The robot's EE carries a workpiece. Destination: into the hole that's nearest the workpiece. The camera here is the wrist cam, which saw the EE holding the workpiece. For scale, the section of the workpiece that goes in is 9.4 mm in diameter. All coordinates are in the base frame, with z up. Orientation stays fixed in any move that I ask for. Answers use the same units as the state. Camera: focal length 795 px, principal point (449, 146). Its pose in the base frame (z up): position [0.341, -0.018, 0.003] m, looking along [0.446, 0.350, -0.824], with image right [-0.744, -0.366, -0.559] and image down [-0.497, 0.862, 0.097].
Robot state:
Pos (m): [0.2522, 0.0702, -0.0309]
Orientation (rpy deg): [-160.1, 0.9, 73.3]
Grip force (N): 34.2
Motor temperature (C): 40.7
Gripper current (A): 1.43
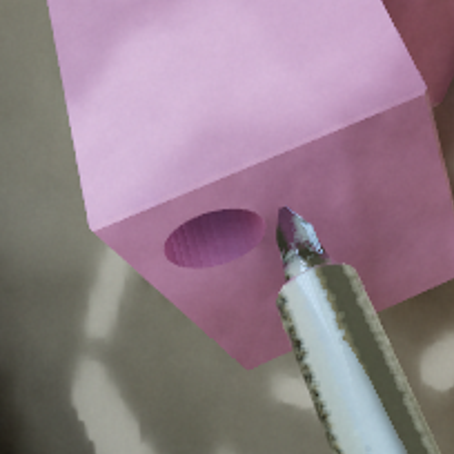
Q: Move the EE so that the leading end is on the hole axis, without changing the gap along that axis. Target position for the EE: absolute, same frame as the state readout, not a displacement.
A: [0.2566, 0.0809, -0.0291]
